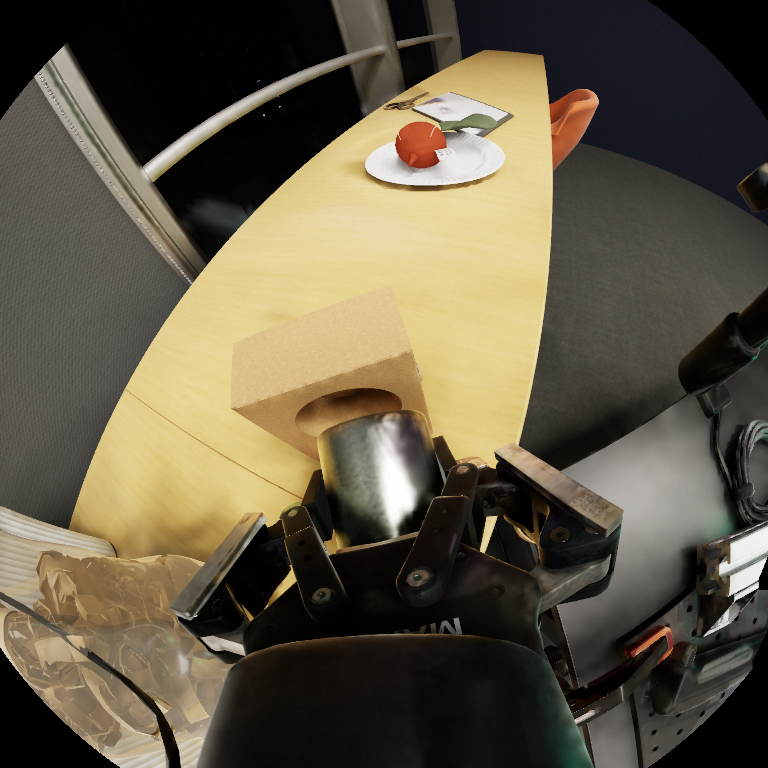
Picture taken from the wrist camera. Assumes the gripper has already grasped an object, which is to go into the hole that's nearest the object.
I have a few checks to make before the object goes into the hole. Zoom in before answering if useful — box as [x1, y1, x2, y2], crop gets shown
[220, 310, 470, 560]
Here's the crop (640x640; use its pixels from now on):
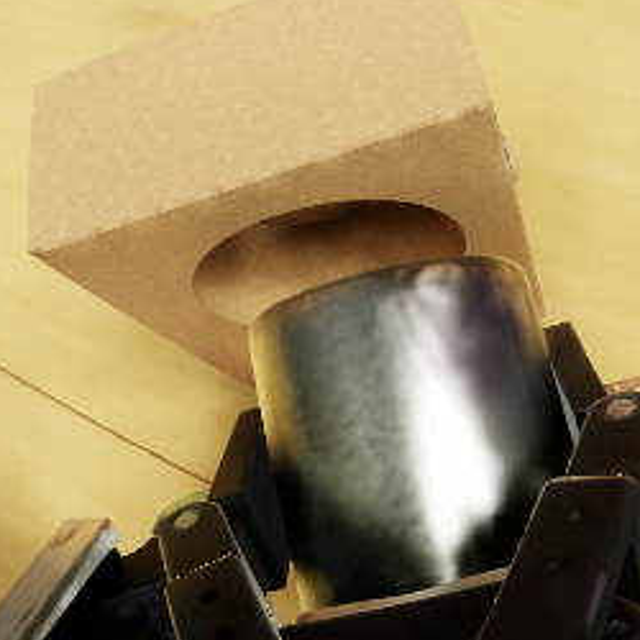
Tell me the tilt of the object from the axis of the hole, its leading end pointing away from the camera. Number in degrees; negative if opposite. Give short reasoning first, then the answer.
If it were straight, the object would be seen about 68° from end-on
It's seen about 79° from end-on
Its back end leans 79 - 68 = 11° away from the camera, so its leading end points toward the camera
So: -11
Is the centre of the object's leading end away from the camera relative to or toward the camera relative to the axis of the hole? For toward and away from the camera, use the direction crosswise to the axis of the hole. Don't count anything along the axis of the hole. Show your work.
Leading end at (385, 297), hole at (331, 272)
Gap along the axis ≈ 10.9 mm
Pushed straight in, it lands at (374, 249)
Its miss has a component of 14.1 px toward the camera
Scale that way ≈ 2.0 px/mm
Offset = 14.1 / 2.0 = 7.0 mm
So: toward
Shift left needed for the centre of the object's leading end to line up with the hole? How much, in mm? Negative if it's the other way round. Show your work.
Leading end at (385, 297), hole at (331, 272)
Gap along the axis ≈ 10.9 mm
Pushed straight in, it lands at (374, 249)
Its miss has a component of 47.5 px right
Scale that way ≈ 4.75 px/mm
Offset = 47.5 / 4.75 = 10.0 mm
So: +10.0
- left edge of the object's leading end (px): (248, 327)
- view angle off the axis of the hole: 66°
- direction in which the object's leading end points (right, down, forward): [-0.23, -0.92, 0.31]
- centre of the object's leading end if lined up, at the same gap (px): (340, 319)
